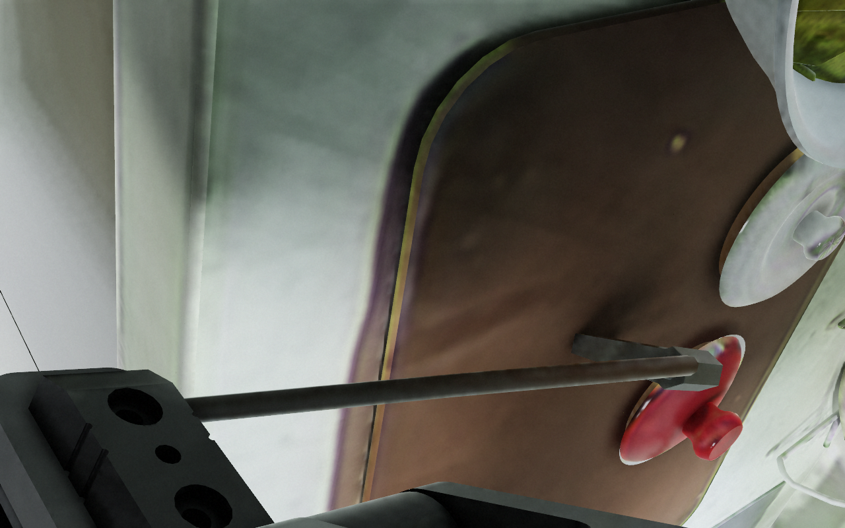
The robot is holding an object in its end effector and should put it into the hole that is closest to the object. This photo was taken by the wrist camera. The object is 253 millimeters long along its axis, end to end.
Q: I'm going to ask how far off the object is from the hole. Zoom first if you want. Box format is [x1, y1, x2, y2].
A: [610, 310, 740, 440]
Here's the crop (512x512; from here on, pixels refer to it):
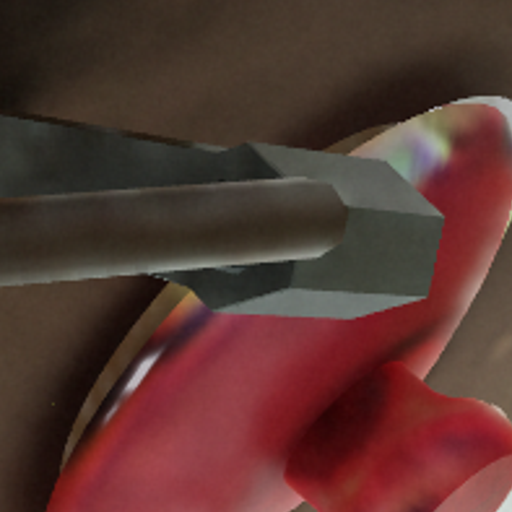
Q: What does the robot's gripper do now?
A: Tilt the object's tail end 4.4 deg up in the image, pivoting on its leading end. Move the object 1.6 mm down in the image and 8.3 mm away from the camera. Then slide it straight in.
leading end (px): [319, 216]
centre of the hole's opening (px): [228, 226]
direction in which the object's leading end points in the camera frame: [0.63, 0.05, 0.78]
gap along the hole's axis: 1.3 mm
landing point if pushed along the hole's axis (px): [325, 216]
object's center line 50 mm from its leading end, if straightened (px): [36, 186]
